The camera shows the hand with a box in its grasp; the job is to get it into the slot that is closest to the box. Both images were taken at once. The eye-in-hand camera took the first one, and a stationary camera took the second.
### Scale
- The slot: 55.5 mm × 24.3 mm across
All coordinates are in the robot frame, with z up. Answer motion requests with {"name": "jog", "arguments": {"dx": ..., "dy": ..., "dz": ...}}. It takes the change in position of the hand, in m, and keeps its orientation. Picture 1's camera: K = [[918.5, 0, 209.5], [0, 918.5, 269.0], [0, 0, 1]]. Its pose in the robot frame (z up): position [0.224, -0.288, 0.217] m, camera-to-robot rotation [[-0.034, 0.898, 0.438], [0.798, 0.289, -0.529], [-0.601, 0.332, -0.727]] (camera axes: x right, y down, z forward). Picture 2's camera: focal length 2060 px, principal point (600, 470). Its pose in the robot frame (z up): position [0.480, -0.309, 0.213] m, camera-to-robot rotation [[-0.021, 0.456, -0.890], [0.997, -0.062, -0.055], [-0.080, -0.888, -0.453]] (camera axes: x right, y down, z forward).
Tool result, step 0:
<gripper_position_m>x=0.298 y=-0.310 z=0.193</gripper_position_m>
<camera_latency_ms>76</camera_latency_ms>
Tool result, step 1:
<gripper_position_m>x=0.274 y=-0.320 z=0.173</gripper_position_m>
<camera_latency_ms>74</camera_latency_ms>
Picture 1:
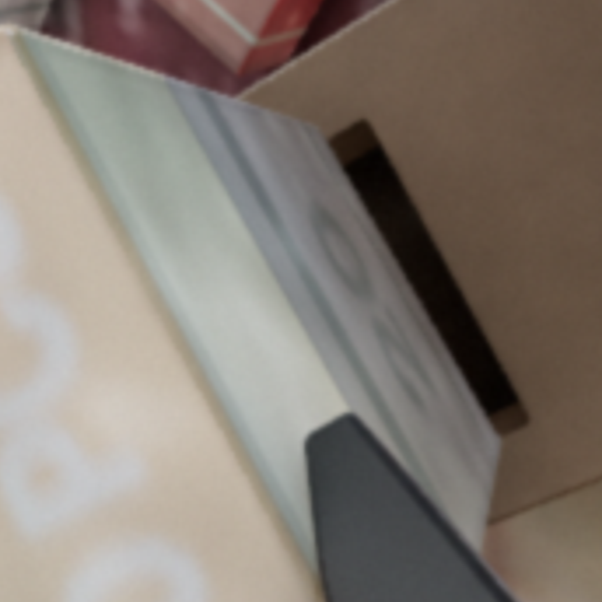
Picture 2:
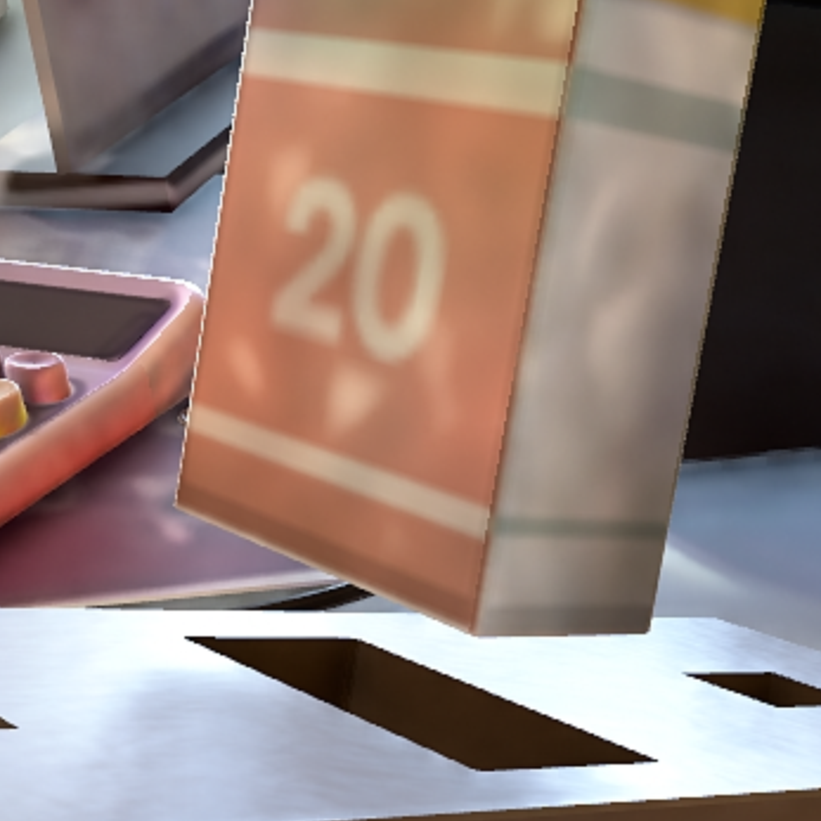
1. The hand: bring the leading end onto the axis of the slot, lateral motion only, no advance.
{"name": "jog", "arguments": {"dx": -0.002, "dy": 0.003, "dz": -0.002}}
